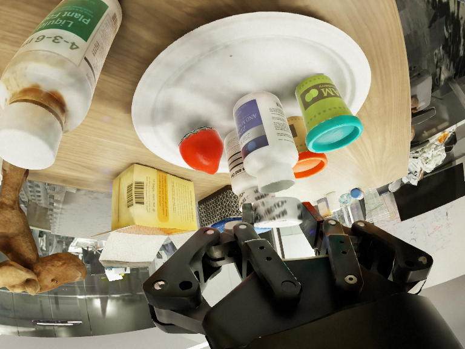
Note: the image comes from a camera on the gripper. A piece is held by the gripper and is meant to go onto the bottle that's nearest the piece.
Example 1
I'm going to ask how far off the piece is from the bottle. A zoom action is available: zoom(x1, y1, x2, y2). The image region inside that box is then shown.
zoom(220, 150, 320, 250)
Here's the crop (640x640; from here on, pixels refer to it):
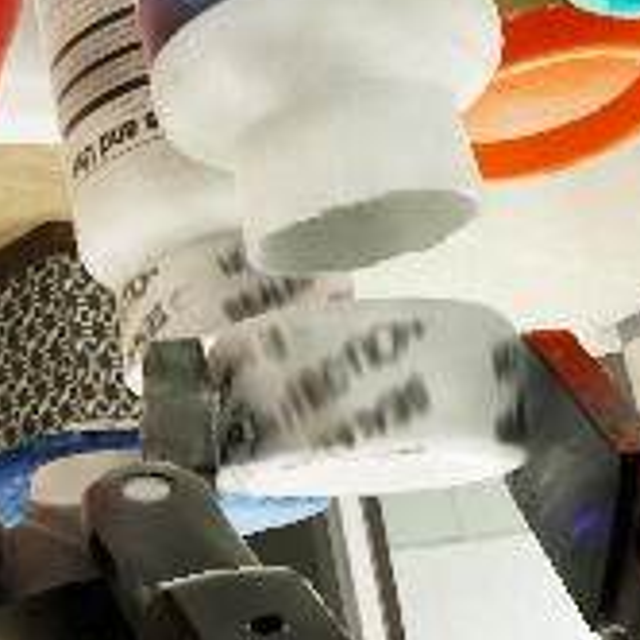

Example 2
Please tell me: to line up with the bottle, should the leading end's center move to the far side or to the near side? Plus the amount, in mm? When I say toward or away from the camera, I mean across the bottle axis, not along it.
near side, 2 mm

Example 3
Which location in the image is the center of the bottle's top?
(368, 235)

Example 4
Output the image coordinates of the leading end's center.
(361, 334)

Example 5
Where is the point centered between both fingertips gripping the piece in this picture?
(356, 399)

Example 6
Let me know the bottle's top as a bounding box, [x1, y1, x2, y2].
[249, 187, 488, 277]

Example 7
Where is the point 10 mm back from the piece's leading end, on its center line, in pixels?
(366, 414)

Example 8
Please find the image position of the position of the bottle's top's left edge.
(247, 264)

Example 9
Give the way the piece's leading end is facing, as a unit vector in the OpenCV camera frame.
[-0.01, -0.93, 0.35]

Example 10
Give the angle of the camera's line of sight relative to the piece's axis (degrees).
77.1 deg

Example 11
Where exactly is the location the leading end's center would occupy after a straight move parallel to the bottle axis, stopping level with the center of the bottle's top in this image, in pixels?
(341, 245)
